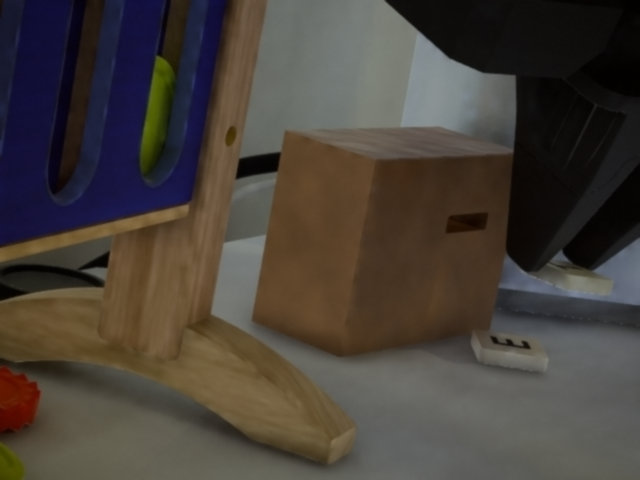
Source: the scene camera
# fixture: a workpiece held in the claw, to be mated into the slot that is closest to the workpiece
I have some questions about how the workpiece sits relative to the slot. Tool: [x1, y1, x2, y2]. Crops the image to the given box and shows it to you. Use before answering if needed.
[370, 100, 640, 370]
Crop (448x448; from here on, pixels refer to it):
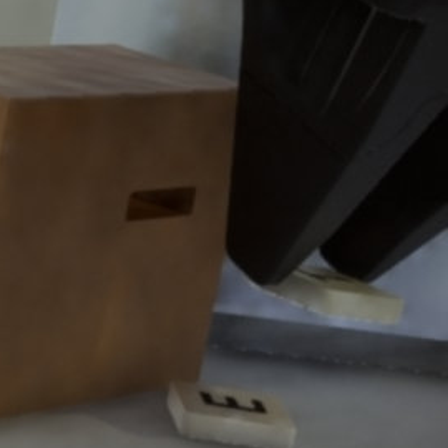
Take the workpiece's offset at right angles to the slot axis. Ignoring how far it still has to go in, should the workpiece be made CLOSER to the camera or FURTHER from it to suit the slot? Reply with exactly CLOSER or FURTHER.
CLOSER
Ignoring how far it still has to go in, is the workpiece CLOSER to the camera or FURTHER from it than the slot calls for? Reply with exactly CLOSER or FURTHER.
FURTHER
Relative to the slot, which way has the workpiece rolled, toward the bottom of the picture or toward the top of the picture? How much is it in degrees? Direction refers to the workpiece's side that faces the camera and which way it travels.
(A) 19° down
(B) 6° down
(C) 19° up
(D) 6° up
D
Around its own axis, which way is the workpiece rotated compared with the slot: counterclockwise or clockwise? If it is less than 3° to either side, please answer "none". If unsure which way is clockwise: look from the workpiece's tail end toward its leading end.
Clockwise
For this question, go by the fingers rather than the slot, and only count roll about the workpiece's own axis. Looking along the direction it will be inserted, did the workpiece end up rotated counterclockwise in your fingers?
No
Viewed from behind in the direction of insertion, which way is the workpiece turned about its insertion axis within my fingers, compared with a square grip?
Clockwise
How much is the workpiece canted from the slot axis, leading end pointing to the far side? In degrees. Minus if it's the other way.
12
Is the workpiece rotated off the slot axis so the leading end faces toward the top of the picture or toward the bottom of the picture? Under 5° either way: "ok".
ok
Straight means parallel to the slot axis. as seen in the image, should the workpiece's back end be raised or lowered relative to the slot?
it should be raised.
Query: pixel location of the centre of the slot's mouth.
[161, 203]
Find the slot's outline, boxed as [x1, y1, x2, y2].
[124, 185, 197, 222]
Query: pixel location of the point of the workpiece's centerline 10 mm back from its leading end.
[326, 291]
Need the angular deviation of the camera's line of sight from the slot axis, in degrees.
58
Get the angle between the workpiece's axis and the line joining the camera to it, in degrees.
49
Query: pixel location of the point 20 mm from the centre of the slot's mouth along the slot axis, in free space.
[258, 236]
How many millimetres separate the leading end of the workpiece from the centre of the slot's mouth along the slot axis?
24.8 mm
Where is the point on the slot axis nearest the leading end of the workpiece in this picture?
[282, 244]
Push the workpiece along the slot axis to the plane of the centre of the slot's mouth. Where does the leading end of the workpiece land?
[163, 232]
